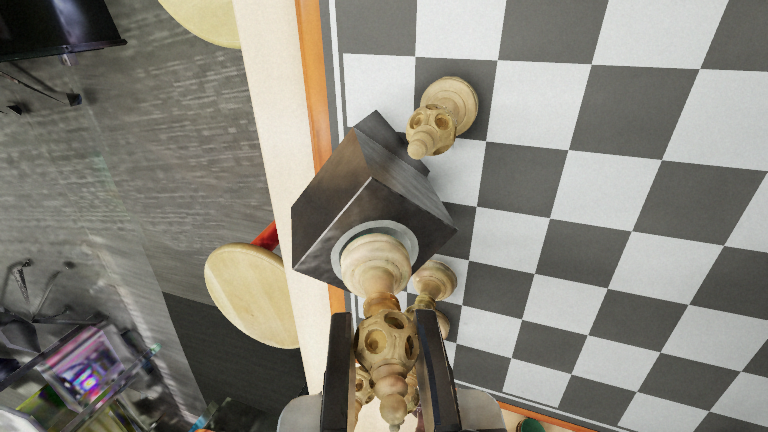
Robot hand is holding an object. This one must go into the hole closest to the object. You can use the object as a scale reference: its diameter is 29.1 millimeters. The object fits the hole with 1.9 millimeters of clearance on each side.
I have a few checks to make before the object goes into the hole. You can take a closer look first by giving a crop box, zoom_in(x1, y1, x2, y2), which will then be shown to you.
zoom_in(190, 122, 500, 432)
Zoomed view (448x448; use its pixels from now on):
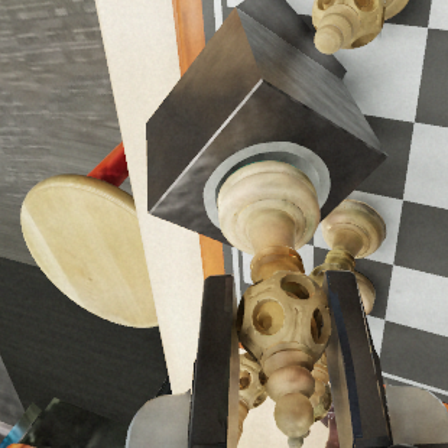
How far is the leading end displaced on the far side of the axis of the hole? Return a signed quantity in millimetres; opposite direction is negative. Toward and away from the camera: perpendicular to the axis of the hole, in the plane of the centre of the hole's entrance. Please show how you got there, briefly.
Leading end at [267, 198], hole at [268, 193]
Gap along the axis ≈ 6.2 mm
Pushed straight in, it lands at [263, 184]
Its miss has a component of 10.1 px towards the camera
Scale that way ≈ 2.37 px/mm
Offset = 10.1 / 2.37 = 4.3 mm
=> -4.3
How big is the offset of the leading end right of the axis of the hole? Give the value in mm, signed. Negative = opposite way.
-0.6
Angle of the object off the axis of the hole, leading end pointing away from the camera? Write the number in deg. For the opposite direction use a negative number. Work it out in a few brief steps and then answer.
Leading end at [267, 198]
50 mm back along its center line: [282, 345]
If it were straight, that would be at [310, 351]
The difference has a component of 12.1 px towards the camera
At about 2.47 px/mm, that's 12.1 / 2.47 = 4.9 mm
Its rear end leans asin(4.9 / 50) = 6° that way, so its leading end points away from the camera
=> +6
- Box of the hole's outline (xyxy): [214, 151, 319, 230]
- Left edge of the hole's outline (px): [216, 208]
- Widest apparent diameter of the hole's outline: 106 px
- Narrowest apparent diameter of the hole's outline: 77 px
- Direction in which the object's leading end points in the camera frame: [-0.09, -0.53, 0.84]
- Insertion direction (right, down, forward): [-0.21, -0.58, 0.78]
